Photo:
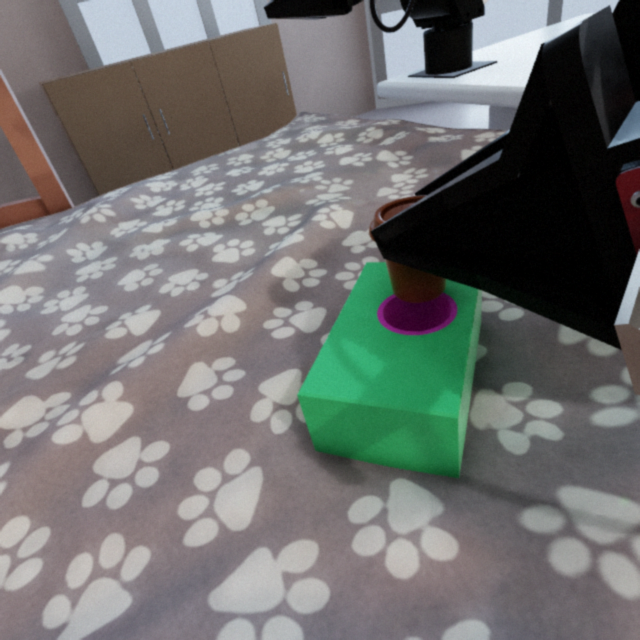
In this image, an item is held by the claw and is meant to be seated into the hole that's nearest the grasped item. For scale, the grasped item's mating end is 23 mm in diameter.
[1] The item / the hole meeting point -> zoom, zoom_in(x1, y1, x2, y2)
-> zoom_in(370, 250, 490, 370)
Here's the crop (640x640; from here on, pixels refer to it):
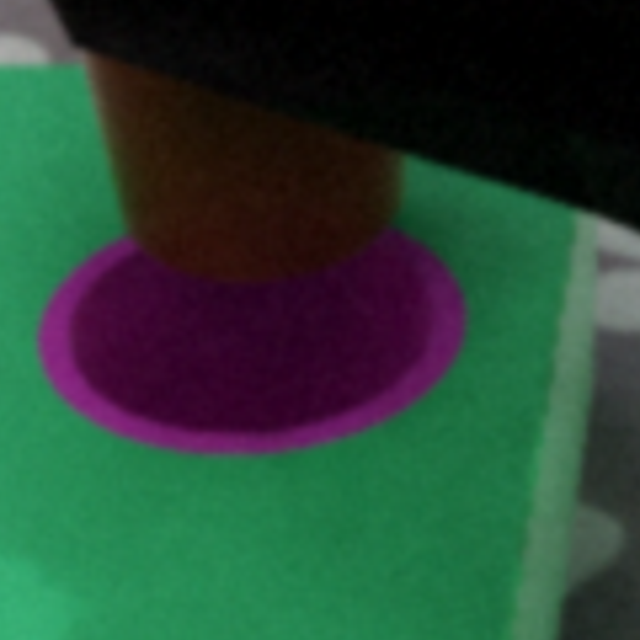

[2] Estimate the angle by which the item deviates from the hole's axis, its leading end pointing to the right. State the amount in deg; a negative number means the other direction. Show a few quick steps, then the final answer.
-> Leading end at (262, 213)
10 mm back along its center line: (251, 91)
If it were straight, that would be at (253, 93)
The difference has a component of 2.2 px to the left
At about 14.88 px/mm, that's 2.2 / 14.88 = 0.1 mm
Its back end leans asin(0.1 / 10) = 1° that way, so its leading end points to the right
Final answer: 1

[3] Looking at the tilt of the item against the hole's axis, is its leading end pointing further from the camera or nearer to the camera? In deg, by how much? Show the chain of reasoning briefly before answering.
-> If it were straight, the item would be seen about 56° from end-on
It's seen about 58° from end-on
Its back end leans 58 - 56 = 2° further from the camera, so its leading end points nearer to the camera
Final answer: nearer, 2°

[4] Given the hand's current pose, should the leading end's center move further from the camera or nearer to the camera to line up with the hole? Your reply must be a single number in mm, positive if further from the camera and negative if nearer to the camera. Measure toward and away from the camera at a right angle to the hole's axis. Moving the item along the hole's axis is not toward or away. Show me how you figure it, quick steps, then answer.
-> Leading end at (262, 213), hole at (247, 321)
Gap along the axis ≈ 2.1 mm
Pushed straight in, it lands at (264, 237)
Its miss has a component of 81.6 px further from the camera
Scale that way ≈ 8.24 px/mm
Offset = 81.6 / 8.24 = 9.9 mm
Final answer: -9.9

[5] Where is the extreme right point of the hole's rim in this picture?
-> (432, 306)

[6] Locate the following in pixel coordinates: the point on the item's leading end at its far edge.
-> (256, 142)

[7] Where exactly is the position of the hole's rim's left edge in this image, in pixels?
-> (68, 335)

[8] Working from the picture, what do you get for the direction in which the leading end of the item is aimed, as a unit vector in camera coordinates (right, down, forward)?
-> [0.21, 0.80, 0.56]

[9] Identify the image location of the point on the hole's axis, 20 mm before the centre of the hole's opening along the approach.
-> (226, 69)

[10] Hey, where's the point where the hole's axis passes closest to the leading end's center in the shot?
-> (245, 296)
